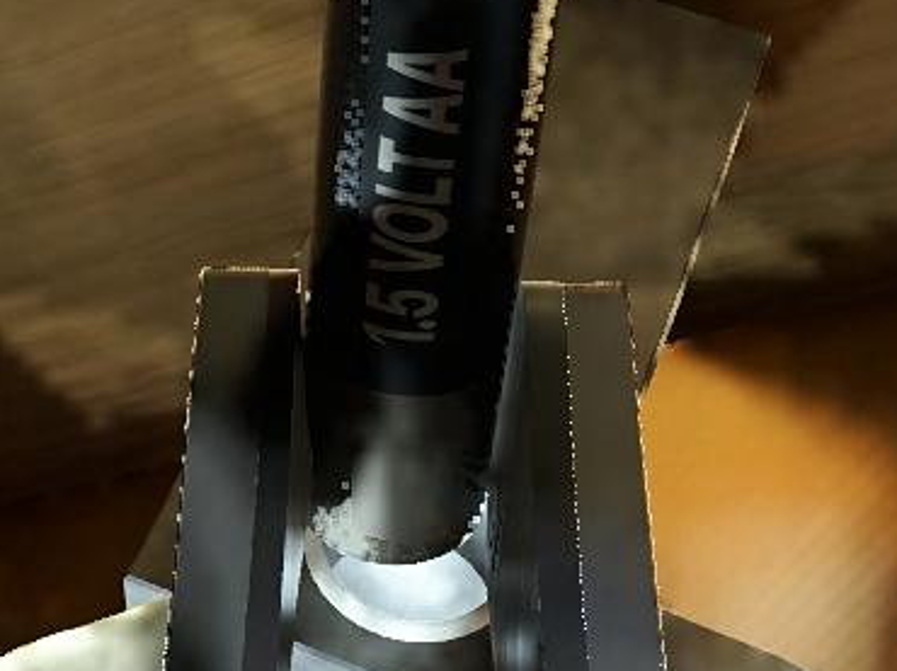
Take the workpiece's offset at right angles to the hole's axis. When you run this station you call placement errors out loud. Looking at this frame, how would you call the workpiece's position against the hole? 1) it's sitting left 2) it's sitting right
1
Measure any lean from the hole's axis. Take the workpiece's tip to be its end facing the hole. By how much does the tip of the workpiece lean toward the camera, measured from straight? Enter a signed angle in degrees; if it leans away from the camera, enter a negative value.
14.7°
